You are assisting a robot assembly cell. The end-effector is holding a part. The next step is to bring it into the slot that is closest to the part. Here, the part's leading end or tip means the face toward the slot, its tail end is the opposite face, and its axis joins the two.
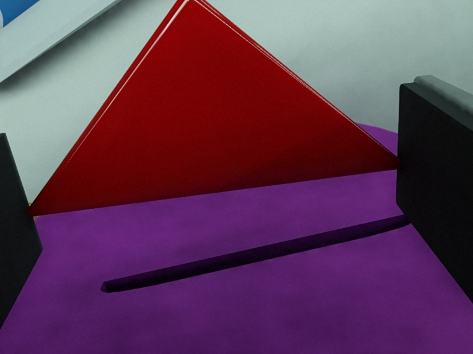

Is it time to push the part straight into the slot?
Not yet. Swing the part's tail end 8.5° toward the viewer, pivoting on its leading end. Roll it 6.7° anticlockwise, as seen from its tail end. Move the part 9 mm to the right and 7 mm away from the viewer. Then guide it straight in.
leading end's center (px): (217, 191)
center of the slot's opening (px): (262, 253)
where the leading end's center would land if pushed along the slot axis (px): (230, 278)
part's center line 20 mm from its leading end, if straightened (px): (204, 110)
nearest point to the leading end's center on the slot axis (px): (253, 168)
